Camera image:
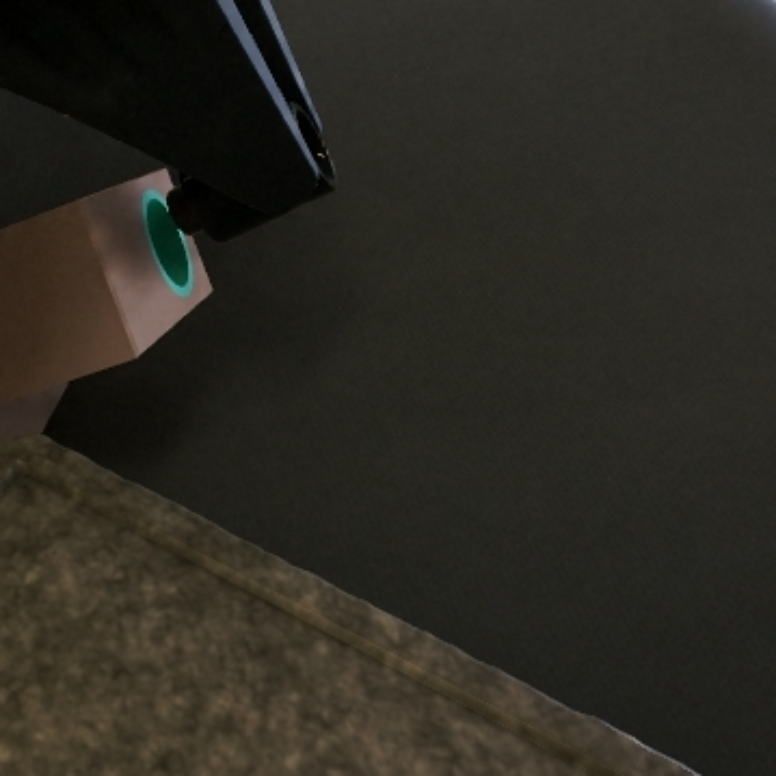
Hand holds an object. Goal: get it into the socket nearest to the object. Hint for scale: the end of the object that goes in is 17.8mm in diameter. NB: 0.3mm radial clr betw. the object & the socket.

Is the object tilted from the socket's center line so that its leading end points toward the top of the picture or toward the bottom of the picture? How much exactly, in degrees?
down, 6 degrees

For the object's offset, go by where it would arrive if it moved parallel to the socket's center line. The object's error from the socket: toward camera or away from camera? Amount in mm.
Toward camera, 9.2 mm.

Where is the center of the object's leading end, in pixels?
(178,214)

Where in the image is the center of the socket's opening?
(168,242)

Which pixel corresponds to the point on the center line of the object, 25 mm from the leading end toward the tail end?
(294,156)

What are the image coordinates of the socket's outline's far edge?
(181,237)

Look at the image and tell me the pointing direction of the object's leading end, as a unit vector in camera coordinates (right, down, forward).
[-0.86, 0.44, 0.26]

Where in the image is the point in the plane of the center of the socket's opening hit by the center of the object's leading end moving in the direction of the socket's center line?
(146,226)

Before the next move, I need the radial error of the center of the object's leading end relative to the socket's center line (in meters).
0.0101 m
